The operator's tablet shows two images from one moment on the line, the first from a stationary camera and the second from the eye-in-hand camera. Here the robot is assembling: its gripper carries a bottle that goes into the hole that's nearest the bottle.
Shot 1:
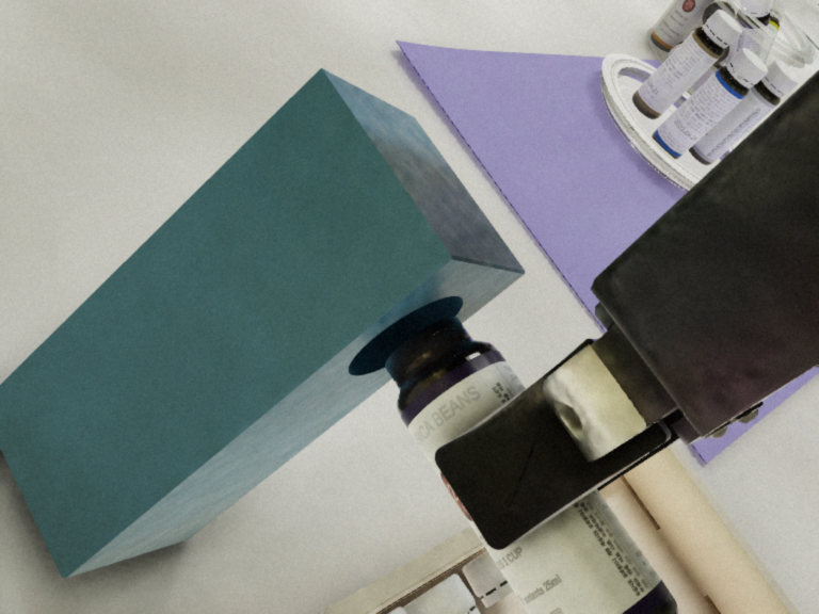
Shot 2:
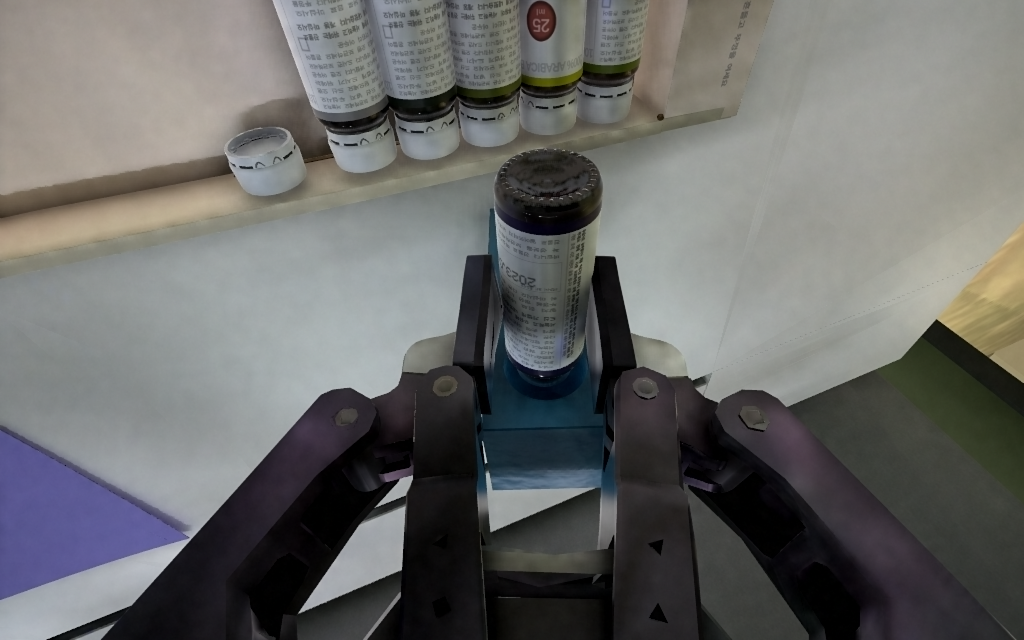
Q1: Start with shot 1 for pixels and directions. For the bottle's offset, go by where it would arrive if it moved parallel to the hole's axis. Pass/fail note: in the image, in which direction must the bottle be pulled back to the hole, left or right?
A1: Left
